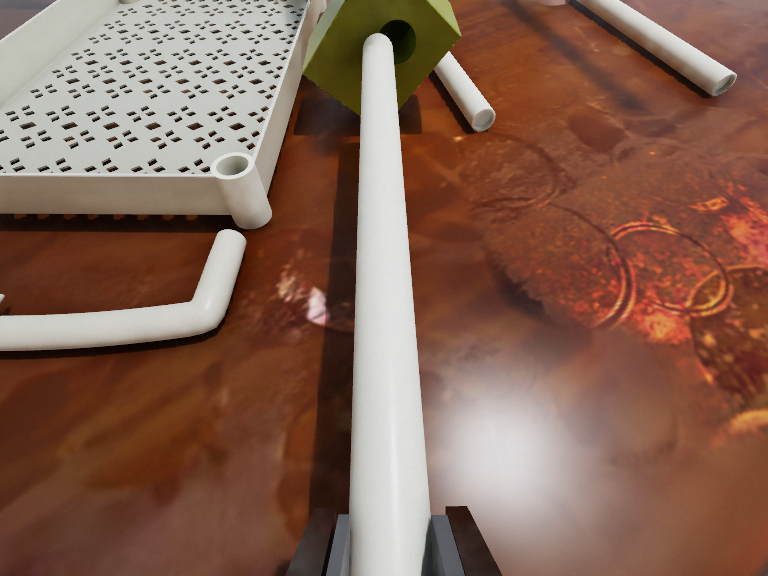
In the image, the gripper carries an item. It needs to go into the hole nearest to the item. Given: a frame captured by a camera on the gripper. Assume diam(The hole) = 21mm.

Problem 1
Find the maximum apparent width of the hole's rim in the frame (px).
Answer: 45 px
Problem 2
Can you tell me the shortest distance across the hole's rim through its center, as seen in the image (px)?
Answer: 39 px
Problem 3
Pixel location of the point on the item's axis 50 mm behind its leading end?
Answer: (379, 100)
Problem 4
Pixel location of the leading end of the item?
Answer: (377, 50)
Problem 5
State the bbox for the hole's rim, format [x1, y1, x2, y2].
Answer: [376, 19, 416, 64]
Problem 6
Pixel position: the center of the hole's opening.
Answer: (396, 42)
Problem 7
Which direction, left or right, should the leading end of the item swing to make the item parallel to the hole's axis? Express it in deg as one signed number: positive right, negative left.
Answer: 0
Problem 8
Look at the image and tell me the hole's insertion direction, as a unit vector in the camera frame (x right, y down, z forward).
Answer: [-0.03, -0.82, 0.57]
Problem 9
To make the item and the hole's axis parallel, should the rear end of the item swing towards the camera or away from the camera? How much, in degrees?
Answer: Away, 1°
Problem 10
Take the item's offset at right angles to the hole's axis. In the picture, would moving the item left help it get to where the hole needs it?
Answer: No
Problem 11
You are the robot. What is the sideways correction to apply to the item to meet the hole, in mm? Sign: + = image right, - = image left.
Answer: +10.1 mm
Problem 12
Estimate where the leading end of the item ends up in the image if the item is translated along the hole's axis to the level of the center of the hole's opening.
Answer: (377, 43)
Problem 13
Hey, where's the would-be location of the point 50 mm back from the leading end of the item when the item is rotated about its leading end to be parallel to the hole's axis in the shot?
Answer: (379, 101)
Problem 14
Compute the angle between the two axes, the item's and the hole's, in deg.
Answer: 1°
